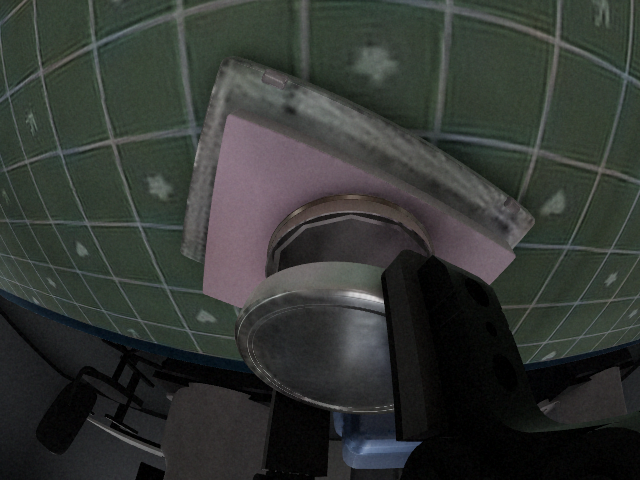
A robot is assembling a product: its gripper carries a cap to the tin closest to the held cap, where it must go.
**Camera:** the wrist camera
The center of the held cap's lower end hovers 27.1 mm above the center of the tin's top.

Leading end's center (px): [347, 347]
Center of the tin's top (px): [350, 285]
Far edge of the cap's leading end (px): [345, 393]
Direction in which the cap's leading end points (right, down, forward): [0.21, -0.55, 0.81]
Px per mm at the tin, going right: 2.7
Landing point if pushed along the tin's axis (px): [349, 284]
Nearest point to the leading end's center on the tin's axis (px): [348, 348]
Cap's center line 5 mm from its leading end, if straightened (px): [347, 361]
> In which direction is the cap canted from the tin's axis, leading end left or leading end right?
Right
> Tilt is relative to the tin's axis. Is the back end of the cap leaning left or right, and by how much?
Left, 7°
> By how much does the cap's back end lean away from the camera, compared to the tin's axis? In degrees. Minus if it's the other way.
-3
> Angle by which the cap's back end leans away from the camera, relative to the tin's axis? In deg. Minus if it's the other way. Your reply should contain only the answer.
-3
